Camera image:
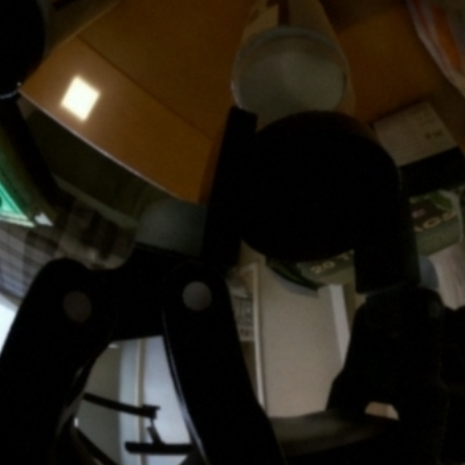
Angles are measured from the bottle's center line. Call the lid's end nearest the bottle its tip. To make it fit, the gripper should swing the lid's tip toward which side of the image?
Right
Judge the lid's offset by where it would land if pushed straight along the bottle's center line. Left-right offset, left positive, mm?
-2.9 mm
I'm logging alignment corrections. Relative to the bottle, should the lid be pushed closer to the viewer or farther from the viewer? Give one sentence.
It should be pushed closer to the viewer.
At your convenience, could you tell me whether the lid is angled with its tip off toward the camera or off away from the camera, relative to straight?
Away
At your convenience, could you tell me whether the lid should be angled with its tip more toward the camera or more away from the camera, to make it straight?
Toward
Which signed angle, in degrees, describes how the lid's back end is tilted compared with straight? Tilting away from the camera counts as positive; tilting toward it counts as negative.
-9°
